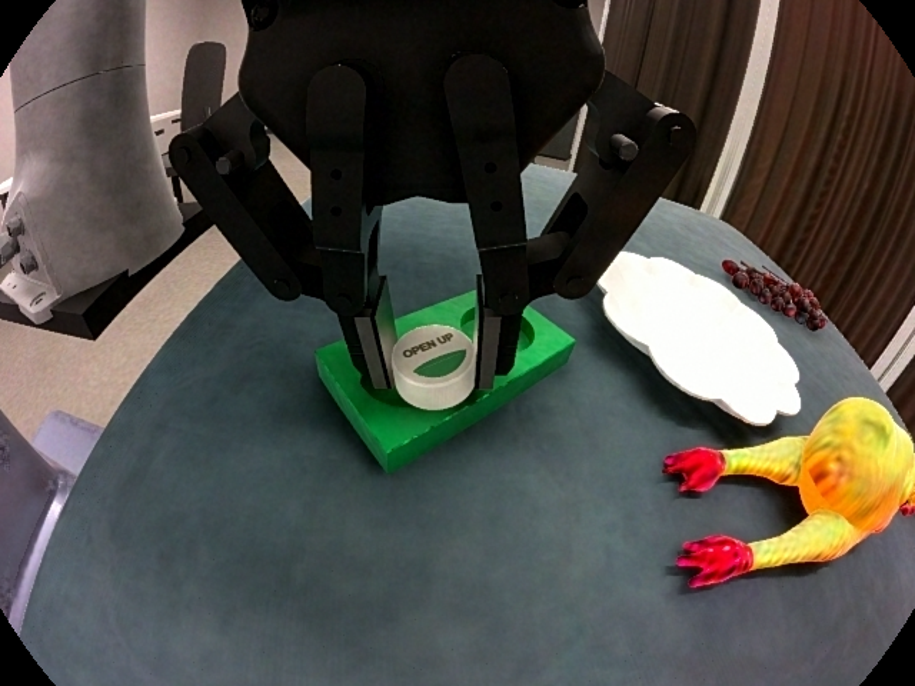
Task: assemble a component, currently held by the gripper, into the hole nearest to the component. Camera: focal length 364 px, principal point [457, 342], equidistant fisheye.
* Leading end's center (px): [435, 376]
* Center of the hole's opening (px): [403, 370]
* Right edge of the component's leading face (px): [475, 376]
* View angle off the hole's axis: 44 degrees
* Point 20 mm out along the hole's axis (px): [405, 333]
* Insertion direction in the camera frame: [-0.13, 0.75, 0.65]
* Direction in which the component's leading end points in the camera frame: [0.01, 0.70, 0.71]
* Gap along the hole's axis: 2.8 mm
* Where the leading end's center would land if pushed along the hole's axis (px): [434, 381]
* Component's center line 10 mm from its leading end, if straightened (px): [437, 358]
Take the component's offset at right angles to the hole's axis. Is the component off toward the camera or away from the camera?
toward the camera
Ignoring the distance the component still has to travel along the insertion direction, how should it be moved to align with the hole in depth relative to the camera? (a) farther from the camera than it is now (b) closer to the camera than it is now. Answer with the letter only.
a
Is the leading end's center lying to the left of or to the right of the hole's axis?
Right
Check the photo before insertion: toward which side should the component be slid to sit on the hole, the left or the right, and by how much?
The left, 12.6 mm
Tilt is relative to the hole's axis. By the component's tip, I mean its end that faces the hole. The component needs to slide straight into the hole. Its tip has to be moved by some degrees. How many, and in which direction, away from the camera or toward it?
4 degrees, toward the camera.
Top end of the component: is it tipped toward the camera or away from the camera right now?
toward
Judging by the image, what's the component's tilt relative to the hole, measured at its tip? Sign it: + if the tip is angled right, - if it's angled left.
8°
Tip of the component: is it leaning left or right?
Right.
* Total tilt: 9 degrees
